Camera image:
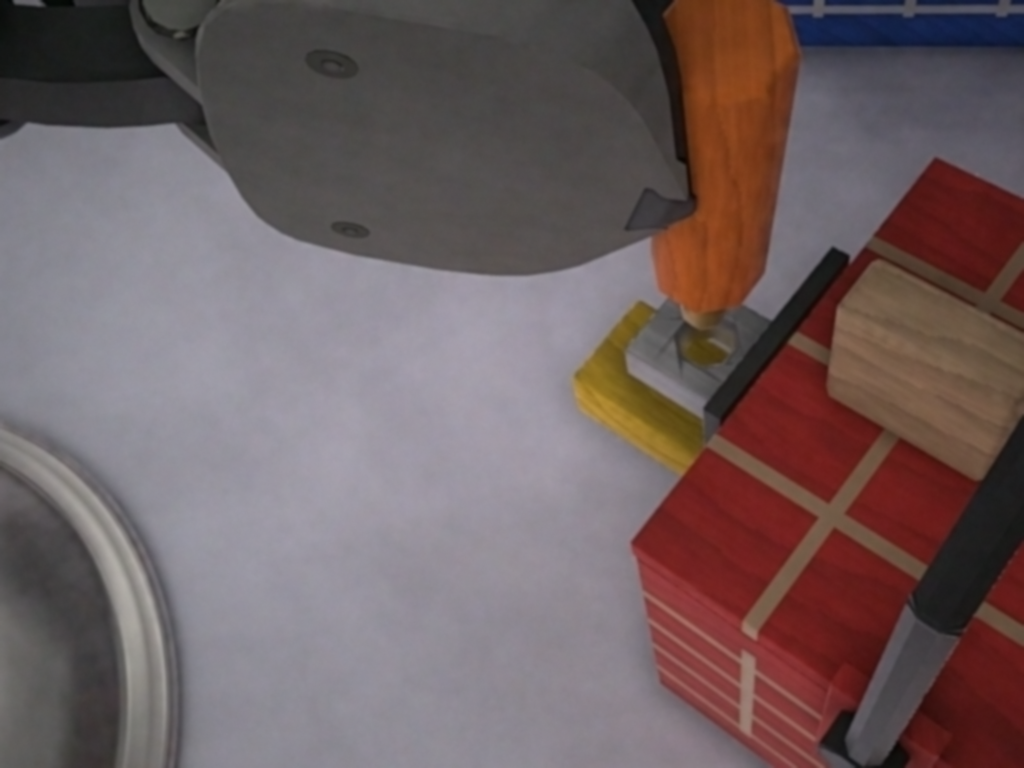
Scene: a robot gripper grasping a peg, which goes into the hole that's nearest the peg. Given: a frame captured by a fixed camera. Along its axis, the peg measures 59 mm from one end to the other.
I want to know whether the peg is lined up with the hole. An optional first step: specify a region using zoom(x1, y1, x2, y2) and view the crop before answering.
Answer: zoom(530, 180, 860, 510)
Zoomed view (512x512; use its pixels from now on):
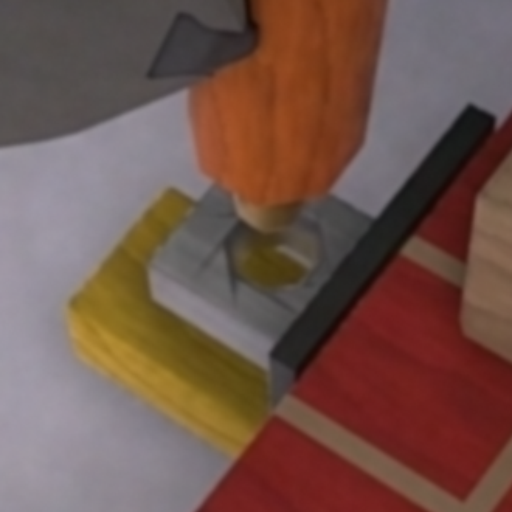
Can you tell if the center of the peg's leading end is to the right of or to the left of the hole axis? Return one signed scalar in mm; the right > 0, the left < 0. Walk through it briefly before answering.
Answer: Lower end at [268, 216], hole at [274, 248]
Gap along the axis ≈ 11.8 mm
Pushed straight in, it lands at [271, 283]
Its miss has a component of 4.0 px to the left
Scale that way ≈ 10.98 px/mm
Offset = 4.0 / 10.98 = 0.4 mm
So: -0.4
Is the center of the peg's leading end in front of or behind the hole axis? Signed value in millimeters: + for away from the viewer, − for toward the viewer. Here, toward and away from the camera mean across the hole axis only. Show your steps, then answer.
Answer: Lower end at [268, 216], hole at [274, 248]
Gap along the axis ≈ 11.8 mm
Pushed straight in, it lands at [271, 283]
Its miss has a component of 34.3 px toward the viewer
Scale that way ≈ 9.42 px/mm
Offset = 34.3 / 9.42 = 3.6 mm
So: -3.6
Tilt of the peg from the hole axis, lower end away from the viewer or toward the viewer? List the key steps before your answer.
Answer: Lower end at [268, 216]
30 mm back along its center line: [282, 36]
If it were straight, that would be at [260, 3]
The difference has a component of 33.0 px toward the viewer
At about 11.17 px/mm, that's 33.0 / 11.17 = 3.0 mm
Its top leans asin(3.0 / 30) = 6° that way, so its lower end points away from the viewer
So: Away
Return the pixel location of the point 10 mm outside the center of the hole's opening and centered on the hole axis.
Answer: [272, 191]
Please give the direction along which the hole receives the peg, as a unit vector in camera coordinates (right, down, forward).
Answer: [0.15, 0.47, 0.87]
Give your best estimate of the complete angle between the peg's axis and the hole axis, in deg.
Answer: 6 deg
